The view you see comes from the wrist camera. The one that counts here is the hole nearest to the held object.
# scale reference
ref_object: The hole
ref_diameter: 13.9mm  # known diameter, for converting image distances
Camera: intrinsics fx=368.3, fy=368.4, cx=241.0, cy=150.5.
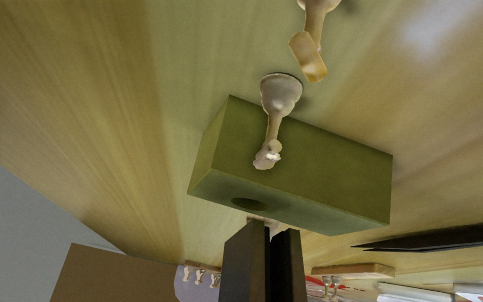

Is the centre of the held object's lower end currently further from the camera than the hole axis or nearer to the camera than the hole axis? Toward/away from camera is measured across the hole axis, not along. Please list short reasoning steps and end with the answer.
Leading end at (263, 219), hole at (250, 204)
Gap along the axis ≈ 3.5 mm
Pushed straight in, it lands at (265, 209)
Its miss has a component of 1.9 px further from the camera
Scale that way ≈ 0.74 px/mm
Offset = 1.9 / 0.74 = 2.6 mm
Final answer: Further
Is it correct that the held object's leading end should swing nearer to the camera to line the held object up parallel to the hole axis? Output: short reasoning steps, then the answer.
Leading end at (263, 219)
10 mm back along its center line: (258, 247)
If it were straight, that would be at (258, 247)
The difference has a component of 0.6 px further from the camera
At about 0.47 px/mm, that's 0.6 / 0.47 = 1.3 mm
Its back end leans asin(1.3 / 10) = 7° that way, so its leading end points nearer to the camera
Final answer: No
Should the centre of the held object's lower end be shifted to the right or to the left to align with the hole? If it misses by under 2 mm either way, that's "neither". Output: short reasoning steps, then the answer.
Leading end at (263, 219), hole at (250, 204)
Gap along the axis ≈ 3.5 mm
Pushed straight in, it lands at (265, 209)
Its miss has a component of 15.7 px to the right
Scale that way ≈ 2.83 px/mm
Offset = 15.7 / 2.83 = 5.5 mm
Final answer: Left
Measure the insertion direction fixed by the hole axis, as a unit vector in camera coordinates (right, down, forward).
[0.20, -0.90, 0.39]
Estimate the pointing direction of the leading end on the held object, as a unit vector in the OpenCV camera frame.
[0.19, -0.94, 0.28]
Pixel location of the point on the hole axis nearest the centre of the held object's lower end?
(248, 214)
